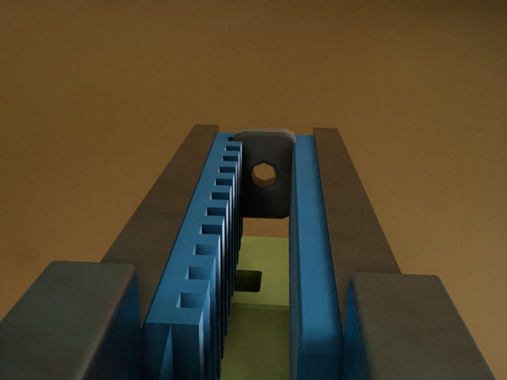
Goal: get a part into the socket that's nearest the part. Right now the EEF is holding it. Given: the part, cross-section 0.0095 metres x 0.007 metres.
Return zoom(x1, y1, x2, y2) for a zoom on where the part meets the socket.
zoom(110, 90, 390, 370)
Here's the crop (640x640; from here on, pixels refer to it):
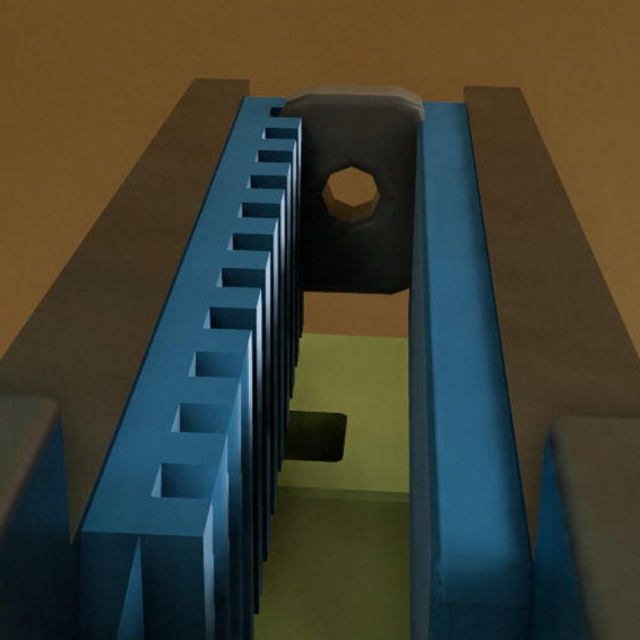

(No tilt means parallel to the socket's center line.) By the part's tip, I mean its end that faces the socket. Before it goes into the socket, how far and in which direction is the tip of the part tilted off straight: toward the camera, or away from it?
3° toward the camera

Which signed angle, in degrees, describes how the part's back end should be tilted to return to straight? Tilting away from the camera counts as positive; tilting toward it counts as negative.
-3°

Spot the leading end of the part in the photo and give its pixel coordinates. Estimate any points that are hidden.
[349, 282]

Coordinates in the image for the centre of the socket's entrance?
[267, 432]

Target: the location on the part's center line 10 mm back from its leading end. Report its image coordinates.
[354, 129]

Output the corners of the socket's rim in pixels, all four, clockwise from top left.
[198, 405], [348, 413], [342, 462], [179, 454]

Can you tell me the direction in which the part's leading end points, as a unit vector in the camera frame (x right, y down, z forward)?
[-0.02, 0.98, 0.20]

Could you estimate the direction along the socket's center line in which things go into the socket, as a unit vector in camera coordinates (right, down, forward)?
[-0.03, 0.96, 0.26]

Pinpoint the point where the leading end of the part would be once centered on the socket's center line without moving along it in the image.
[269, 280]

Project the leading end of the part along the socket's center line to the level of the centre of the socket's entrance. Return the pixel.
[344, 433]
